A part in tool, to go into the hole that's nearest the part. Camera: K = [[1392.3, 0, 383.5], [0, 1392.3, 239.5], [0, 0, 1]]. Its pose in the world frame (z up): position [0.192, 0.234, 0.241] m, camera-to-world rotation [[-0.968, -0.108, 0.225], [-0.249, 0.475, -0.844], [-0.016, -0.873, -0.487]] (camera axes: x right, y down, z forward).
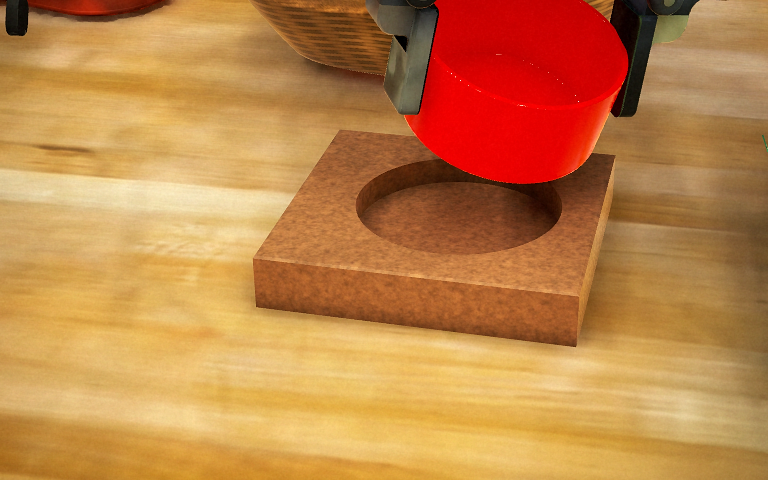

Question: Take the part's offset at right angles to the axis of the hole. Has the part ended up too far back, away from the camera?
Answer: Yes
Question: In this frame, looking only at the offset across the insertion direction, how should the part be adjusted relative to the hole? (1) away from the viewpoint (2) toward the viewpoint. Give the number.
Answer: 2
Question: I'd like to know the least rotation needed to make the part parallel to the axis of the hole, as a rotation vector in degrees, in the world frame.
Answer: [12, 16, 0]
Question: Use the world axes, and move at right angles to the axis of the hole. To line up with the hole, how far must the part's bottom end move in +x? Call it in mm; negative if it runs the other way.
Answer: 11.3
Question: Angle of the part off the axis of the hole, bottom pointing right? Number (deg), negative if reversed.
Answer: -12.8
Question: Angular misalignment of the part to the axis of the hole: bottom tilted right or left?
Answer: Left
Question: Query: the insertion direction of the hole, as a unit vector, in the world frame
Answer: [0.00, 0.00, -1.00]
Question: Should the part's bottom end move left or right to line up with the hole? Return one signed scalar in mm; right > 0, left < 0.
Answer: -13.2
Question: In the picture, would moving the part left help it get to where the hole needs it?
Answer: Yes
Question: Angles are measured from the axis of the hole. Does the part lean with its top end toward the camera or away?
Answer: toward
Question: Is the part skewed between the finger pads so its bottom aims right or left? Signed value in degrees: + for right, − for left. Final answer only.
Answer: 0.6
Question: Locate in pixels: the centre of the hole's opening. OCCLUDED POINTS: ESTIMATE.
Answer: [458, 203]
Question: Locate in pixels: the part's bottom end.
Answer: [497, 116]
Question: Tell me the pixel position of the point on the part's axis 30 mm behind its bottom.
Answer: [519, 49]
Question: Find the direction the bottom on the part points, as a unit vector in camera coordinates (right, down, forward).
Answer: [-0.19, 0.69, 0.70]
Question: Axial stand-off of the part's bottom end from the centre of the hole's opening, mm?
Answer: 29.7 mm
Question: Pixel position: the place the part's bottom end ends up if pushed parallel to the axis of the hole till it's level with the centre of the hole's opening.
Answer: [495, 192]
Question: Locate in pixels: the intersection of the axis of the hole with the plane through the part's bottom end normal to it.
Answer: [459, 127]
